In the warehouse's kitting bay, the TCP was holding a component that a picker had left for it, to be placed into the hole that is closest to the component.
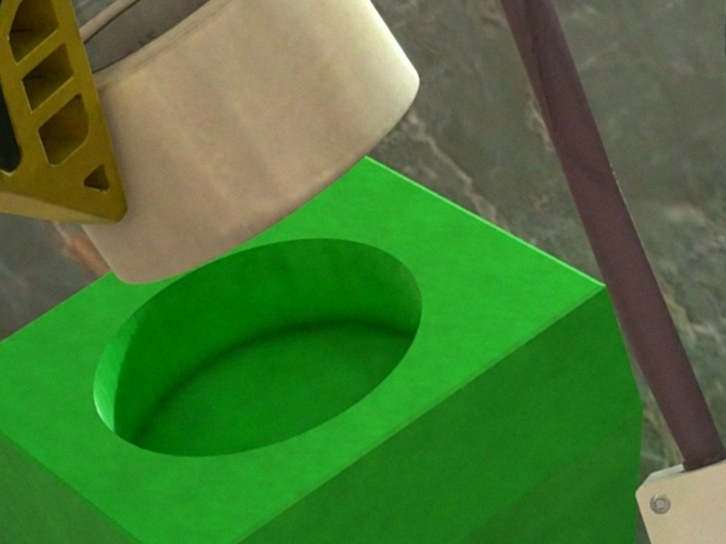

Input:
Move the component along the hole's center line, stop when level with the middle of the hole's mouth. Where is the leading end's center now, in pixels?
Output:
(336, 364)
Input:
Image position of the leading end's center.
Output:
(267, 175)
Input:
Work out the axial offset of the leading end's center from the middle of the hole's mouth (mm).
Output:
45.1 mm
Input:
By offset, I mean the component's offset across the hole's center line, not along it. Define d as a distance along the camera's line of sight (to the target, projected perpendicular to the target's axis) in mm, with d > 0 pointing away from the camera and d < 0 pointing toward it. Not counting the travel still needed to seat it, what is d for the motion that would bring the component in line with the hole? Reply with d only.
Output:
16.5
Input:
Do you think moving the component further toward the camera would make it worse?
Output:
Yes
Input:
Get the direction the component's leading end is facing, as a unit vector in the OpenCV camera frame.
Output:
[0.53, 0.80, 0.28]
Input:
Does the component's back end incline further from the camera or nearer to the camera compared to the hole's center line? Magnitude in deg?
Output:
Further, 17 deg
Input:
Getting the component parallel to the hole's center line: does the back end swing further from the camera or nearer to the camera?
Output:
Nearer
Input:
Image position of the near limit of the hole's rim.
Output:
(290, 438)
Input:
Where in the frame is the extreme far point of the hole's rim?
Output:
(225, 256)
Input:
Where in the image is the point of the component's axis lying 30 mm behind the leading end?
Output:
(176, 41)
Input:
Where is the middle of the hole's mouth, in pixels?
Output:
(256, 343)
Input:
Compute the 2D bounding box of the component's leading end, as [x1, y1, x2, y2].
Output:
[116, 69, 420, 285]
